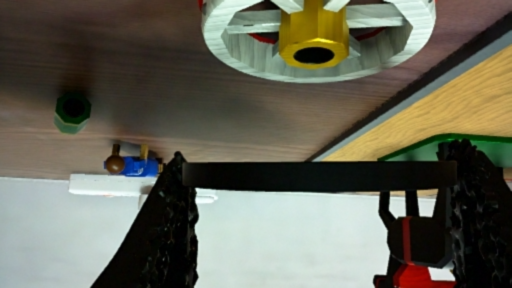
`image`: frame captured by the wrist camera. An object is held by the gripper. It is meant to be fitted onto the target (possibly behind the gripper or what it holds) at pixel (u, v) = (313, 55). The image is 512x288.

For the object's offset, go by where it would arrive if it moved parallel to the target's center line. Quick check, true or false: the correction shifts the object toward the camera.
True
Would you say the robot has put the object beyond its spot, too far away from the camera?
Yes
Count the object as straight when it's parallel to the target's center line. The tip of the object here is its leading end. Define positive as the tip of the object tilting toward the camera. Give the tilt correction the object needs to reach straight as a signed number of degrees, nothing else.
-10
